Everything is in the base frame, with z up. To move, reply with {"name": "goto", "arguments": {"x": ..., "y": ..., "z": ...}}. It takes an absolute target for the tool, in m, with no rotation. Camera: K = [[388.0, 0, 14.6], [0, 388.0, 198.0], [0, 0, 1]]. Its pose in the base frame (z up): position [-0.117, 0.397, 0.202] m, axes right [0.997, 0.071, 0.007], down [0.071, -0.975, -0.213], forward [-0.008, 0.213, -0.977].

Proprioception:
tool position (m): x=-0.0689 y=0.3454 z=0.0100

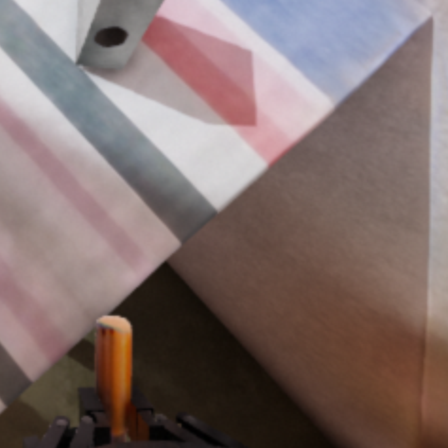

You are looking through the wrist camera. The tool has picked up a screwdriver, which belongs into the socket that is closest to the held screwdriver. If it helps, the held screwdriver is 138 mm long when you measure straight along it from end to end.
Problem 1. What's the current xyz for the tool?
x=-0.0689 y=0.3454 z=0.0100
